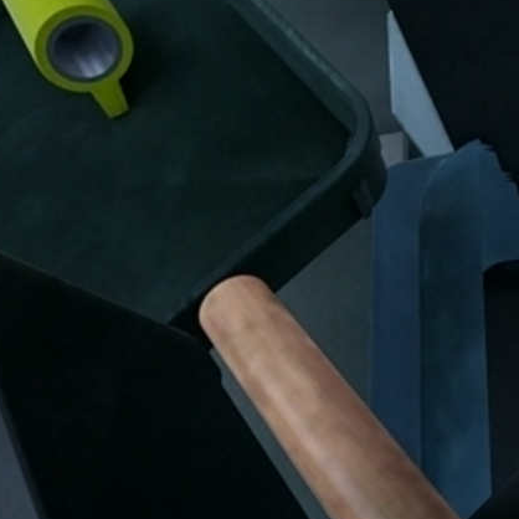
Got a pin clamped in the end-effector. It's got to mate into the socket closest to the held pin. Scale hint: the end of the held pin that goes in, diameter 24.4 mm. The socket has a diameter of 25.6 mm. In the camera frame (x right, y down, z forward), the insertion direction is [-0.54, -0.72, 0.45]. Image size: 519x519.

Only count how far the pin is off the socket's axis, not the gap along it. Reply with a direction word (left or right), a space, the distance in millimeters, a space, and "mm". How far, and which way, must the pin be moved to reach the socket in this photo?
right 1.9 mm
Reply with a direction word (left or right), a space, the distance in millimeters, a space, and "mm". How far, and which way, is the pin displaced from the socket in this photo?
left 1.9 mm
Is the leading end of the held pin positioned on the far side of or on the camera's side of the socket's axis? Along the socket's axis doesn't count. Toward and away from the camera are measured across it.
far side
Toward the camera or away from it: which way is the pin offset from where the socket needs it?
Away
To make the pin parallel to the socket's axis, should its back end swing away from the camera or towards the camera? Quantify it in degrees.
away, 7°
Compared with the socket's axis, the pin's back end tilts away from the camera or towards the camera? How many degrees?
towards, 7°
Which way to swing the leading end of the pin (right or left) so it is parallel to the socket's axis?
right
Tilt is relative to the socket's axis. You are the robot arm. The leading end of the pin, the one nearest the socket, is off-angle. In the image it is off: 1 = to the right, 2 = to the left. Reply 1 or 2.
2
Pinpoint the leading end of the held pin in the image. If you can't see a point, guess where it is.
(231, 302)
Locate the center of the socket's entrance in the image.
(85, 50)
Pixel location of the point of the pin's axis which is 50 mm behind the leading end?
(314, 412)
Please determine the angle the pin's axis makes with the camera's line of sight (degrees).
50°
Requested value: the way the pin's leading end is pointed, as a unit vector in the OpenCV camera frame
[-0.58, -0.61, 0.54]
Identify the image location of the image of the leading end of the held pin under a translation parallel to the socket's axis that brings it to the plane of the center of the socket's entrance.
(83, 55)
